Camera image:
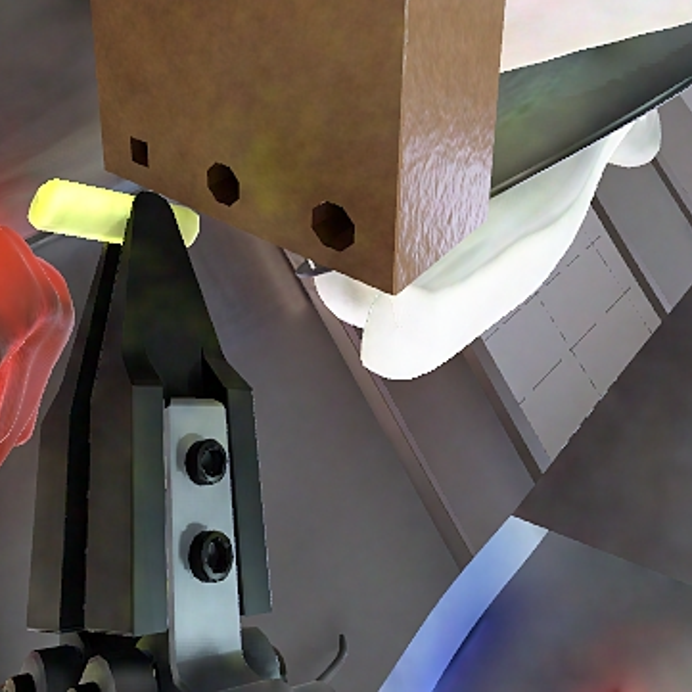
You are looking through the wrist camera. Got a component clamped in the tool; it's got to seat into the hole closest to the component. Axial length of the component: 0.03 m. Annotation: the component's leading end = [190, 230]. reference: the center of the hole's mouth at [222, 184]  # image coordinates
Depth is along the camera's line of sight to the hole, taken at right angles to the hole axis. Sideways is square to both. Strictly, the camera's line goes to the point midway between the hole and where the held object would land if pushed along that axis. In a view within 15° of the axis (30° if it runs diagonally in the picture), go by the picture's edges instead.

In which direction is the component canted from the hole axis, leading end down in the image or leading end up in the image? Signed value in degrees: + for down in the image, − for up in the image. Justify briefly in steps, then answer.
Leading end at [190, 230]
20 mm back along its center line: [92, 210]
If it were straight, that would be at [103, 273]
The difference has a component of 61.8 px up in the image
At about 5.92 px/mm, that's 61.8 / 5.92 = 10.4 mm
Its back end leans asin(10.4 / 20) = 31° that way, so its leading end points down in the image
So: 31
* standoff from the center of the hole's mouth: 11.4 mm
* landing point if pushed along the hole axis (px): [232, 209]
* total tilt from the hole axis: 31°
